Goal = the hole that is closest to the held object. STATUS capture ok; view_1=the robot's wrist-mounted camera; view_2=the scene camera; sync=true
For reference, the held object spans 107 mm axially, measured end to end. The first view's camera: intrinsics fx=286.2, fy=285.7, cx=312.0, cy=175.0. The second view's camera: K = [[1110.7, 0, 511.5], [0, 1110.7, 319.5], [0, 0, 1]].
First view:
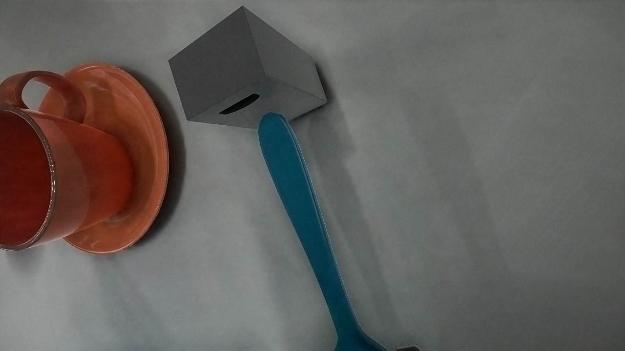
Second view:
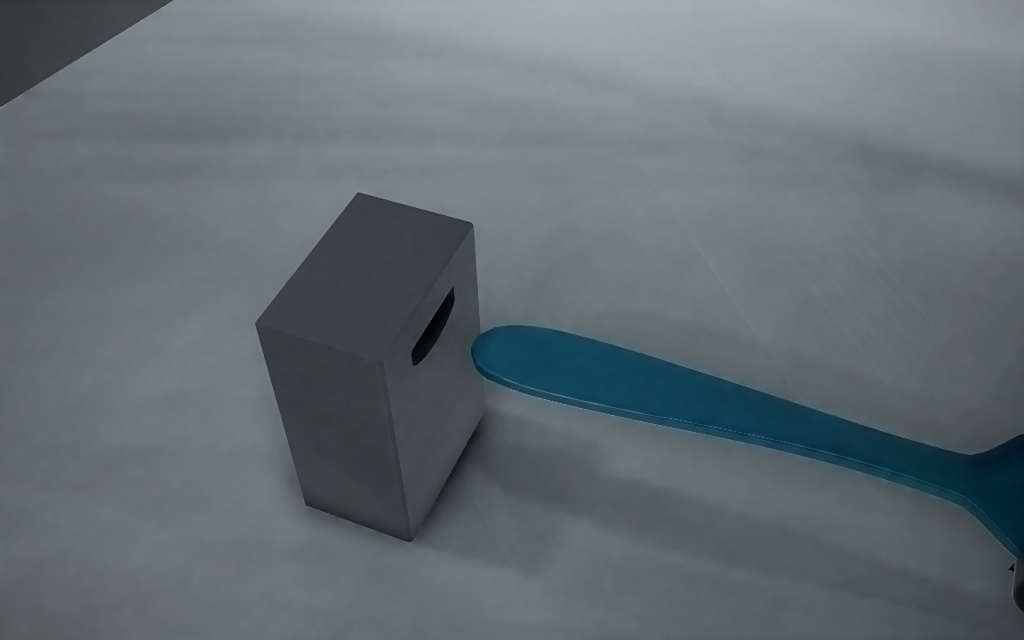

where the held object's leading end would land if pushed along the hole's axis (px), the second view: [449, 338]
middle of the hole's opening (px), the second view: [434, 330]

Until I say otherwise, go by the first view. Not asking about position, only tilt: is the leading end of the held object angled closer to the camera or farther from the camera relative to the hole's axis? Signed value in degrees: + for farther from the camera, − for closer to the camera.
-0.9

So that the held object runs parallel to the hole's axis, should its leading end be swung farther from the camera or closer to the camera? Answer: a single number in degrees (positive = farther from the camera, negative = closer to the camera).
0.9
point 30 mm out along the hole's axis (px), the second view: [627, 388]

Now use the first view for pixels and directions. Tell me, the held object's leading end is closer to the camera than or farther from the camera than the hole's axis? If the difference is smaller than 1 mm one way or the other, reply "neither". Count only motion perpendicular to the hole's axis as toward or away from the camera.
farther

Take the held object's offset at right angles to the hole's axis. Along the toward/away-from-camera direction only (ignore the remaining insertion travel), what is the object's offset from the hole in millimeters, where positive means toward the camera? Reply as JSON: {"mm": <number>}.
{"mm": -3.1}
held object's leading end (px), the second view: [474, 346]
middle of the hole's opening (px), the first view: [241, 105]
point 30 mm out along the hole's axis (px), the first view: [271, 197]
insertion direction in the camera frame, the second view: [-0.92, -0.27, 0.28]
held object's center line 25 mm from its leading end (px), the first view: [297, 186]
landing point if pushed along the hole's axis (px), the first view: [263, 102]
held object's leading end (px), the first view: [268, 114]
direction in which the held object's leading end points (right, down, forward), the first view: [-0.37, -0.93, 0.04]

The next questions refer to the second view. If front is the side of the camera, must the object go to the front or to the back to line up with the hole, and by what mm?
To the front, 7.7 mm.

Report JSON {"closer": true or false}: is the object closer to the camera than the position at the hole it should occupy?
{"closer": false}

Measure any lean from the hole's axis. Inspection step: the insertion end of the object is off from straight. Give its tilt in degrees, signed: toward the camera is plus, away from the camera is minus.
3.5°

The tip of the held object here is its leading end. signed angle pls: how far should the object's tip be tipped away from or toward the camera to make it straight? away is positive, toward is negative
+3.5°
